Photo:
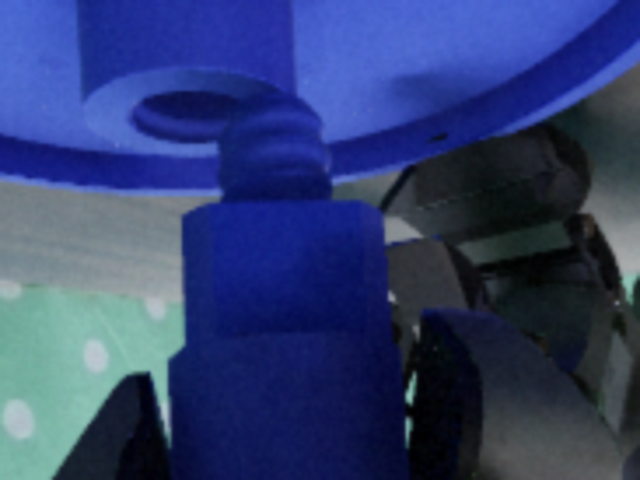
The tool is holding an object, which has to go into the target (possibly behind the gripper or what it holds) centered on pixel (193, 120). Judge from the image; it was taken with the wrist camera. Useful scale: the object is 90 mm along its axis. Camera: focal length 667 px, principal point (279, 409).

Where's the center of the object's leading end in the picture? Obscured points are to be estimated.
(271, 115)
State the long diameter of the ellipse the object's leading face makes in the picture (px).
90 px
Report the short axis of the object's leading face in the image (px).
51 px
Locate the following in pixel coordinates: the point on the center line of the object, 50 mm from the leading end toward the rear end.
(283, 364)
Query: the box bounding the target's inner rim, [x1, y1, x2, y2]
[130, 92, 256, 143]
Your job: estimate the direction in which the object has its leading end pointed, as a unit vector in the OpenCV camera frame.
[-0.05, -0.99, 0.13]
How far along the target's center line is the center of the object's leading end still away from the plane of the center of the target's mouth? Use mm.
2.1 mm
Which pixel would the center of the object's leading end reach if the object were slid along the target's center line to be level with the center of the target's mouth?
(270, 104)
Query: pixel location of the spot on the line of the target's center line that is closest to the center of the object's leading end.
(194, 130)
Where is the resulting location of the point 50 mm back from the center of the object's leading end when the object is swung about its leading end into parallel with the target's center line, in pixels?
(283, 369)
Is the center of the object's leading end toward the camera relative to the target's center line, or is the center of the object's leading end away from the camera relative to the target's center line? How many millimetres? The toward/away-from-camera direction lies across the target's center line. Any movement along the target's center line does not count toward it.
Toward, 6.6 mm
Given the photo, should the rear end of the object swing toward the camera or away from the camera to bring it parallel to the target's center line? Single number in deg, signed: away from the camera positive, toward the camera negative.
9
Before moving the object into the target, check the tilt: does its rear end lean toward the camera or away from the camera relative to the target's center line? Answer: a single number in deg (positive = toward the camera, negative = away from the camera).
9
